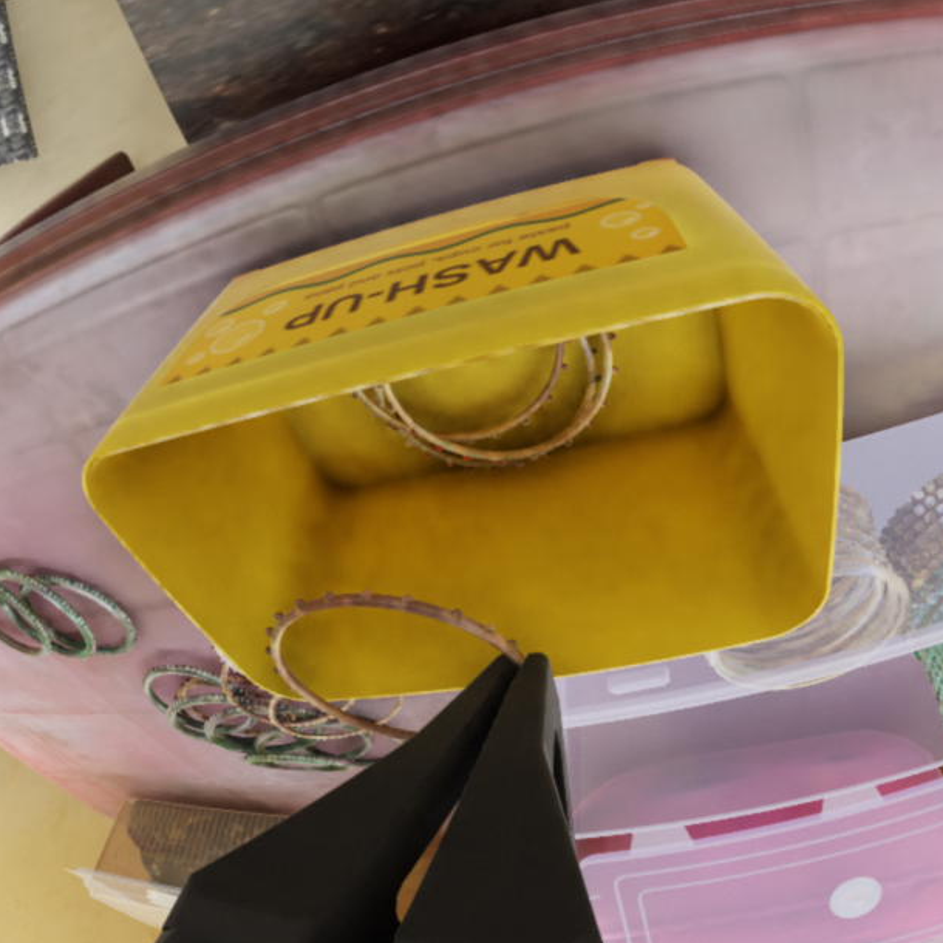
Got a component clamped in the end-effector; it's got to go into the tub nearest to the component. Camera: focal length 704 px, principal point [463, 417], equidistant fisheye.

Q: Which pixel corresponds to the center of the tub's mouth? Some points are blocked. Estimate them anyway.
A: [473, 565]
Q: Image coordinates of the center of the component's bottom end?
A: [402, 674]
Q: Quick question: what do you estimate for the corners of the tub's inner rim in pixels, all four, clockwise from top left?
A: [64, 464], [836, 276], [818, 622], [277, 702]
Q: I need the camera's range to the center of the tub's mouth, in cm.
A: 12.1 cm
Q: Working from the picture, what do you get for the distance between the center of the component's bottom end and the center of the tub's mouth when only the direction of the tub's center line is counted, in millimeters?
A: 4 mm
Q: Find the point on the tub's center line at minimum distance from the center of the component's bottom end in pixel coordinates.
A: [472, 583]
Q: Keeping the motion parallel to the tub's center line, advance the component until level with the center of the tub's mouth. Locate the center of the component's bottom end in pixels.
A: [404, 658]
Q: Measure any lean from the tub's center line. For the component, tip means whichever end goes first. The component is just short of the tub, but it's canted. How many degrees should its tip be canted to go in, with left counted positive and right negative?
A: +5.9°
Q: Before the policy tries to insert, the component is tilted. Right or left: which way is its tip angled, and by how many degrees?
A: Right, 5.9 degrees
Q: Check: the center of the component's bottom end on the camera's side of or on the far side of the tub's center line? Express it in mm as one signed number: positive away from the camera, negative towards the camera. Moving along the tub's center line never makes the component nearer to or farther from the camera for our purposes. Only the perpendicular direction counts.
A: 33
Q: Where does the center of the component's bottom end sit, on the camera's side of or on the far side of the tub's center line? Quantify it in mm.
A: Far side, 33 mm
